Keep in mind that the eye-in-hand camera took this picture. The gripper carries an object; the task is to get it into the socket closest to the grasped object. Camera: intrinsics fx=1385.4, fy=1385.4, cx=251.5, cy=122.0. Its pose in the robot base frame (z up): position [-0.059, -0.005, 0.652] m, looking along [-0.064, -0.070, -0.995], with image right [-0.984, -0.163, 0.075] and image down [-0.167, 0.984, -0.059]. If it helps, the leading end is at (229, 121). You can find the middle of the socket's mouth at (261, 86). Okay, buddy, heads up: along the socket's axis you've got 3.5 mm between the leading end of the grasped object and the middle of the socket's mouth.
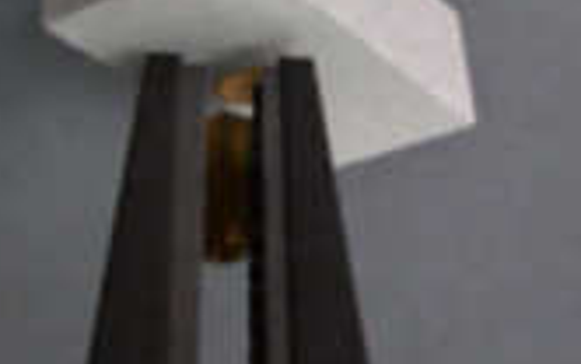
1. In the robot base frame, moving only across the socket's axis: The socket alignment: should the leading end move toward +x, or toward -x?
-x
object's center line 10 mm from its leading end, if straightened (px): (235, 190)
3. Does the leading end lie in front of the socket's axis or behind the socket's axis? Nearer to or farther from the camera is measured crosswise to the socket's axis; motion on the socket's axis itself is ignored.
behind
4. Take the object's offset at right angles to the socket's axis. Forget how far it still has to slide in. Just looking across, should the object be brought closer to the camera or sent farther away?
closer
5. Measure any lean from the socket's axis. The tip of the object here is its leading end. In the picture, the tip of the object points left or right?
right
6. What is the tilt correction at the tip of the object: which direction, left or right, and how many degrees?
Left, 7.6°
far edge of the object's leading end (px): (230, 133)
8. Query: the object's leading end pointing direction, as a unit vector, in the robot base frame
[0.07, -0.92, -0.38]
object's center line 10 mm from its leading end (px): (224, 189)
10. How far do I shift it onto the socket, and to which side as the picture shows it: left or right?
5 mm to the right
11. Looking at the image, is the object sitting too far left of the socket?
Yes
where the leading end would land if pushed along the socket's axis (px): (227, 98)
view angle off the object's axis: 63.7°
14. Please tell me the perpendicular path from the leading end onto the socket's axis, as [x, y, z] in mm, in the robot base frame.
[-4.1, -2.1, 3.0]
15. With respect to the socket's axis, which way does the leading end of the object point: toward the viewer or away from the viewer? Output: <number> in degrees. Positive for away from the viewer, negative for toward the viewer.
2.2
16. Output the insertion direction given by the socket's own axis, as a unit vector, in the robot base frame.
[0.21, -0.91, -0.36]
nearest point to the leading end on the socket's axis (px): (263, 109)
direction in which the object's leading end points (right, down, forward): [0.05, -0.89, 0.44]
